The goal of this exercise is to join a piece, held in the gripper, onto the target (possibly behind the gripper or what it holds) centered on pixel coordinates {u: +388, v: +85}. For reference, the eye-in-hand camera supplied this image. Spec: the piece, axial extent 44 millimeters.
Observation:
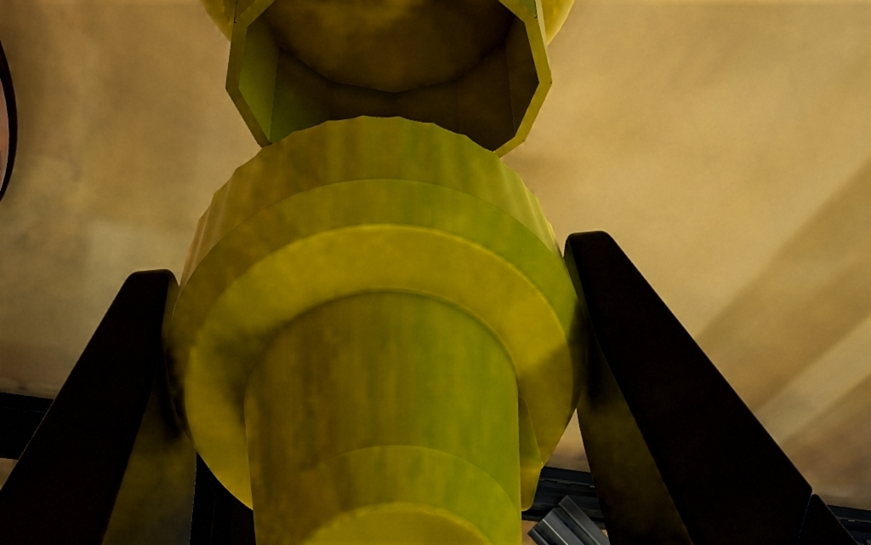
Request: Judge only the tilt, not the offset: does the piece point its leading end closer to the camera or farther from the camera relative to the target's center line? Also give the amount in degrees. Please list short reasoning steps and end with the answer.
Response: If it were straight, the piece would be seen about 54° from end-on
It's seen about 29° from end-on
Its tail end leans 54 - 29 = 25° closer to the camera, so its leading end points farther from the camera
Answer: Farther, 25°
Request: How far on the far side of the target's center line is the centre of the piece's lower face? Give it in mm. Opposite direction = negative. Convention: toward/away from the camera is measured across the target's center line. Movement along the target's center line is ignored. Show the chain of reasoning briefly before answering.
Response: Leading end at (375, 291), target at (388, 85)
Gap along the axis ≈ 16.5 mm
Pushed straight on, it lands at (377, 181)
Its miss has a component of 95.8 px farther from the camera
Scale that way ≈ 6.23 px/mm
Offset = 95.8 / 6.23 = 15.4 mm
Answer: 15.4
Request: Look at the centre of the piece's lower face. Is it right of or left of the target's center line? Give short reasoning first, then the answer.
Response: Leading end at (375, 291), target at (388, 85)
Gap along the axis ≈ 16.5 mm
Pushed straight on, it lands at (377, 181)
Its miss has a component of 10.1 px left
Scale that way ≈ 8.7 px/mm
Offset = 10.1 / 8.7 = 1.2 mm
Answer: Left
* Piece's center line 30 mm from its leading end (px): (385, 466)
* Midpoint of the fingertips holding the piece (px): (354, 280)
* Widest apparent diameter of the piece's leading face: 374 px
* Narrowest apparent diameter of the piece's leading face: 324 px
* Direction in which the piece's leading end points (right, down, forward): [-0.08, -0.47, 0.88]
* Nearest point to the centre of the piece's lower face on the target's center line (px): (387, 199)
